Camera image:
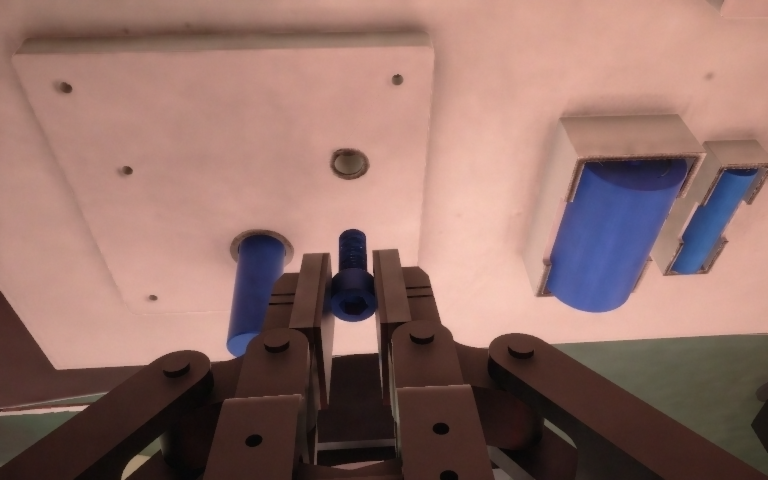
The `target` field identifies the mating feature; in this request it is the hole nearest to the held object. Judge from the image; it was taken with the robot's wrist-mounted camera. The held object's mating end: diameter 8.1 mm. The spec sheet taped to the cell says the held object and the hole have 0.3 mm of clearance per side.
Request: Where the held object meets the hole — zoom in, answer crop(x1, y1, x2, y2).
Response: crop(240, 120, 450, 330)
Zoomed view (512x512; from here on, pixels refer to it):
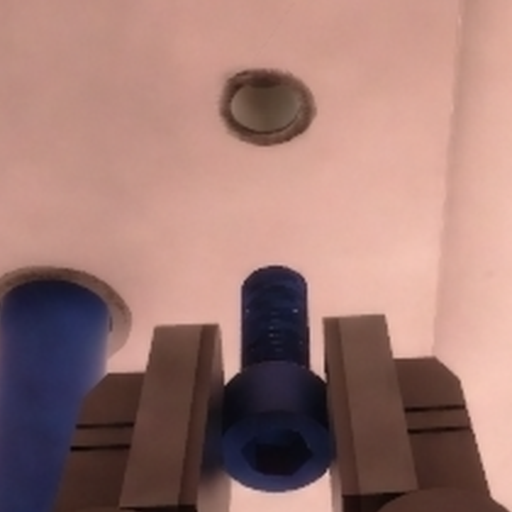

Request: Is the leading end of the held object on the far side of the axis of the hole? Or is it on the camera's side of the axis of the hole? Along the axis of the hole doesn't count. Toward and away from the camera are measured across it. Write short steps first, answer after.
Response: Leading end at (274, 289), hole at (265, 108)
Gap along the axis ≈ 23.3 mm
Pushed straight in, it lands at (268, 164)
Its miss has a component of 56.4 px away from the camera
Scale that way ≈ 5.95 px/mm
Offset = 56.4 / 5.95 = 9.5 mm
So: far side

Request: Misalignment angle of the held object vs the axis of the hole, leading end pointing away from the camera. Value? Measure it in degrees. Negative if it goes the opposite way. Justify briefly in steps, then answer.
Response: Leading end at (274, 289)
20 mm back along its center line: (276, 402)
If it were straight, that would be at (280, 416)
The difference has a component of 13.4 px towards the camera
At about 5.76 px/mm, that's 13.4 / 5.76 = 2.3 mm
Its back end leans asin(2.3 / 20) = 7° that way, so its leading end points away from the camera
So: 7

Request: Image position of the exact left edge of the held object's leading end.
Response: (240, 290)

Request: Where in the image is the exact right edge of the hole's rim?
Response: (300, 106)

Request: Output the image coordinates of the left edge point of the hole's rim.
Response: (230, 109)

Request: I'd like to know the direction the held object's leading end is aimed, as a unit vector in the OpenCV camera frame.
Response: [-0.05, -0.63, 0.78]

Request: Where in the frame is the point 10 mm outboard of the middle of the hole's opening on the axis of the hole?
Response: (267, 158)
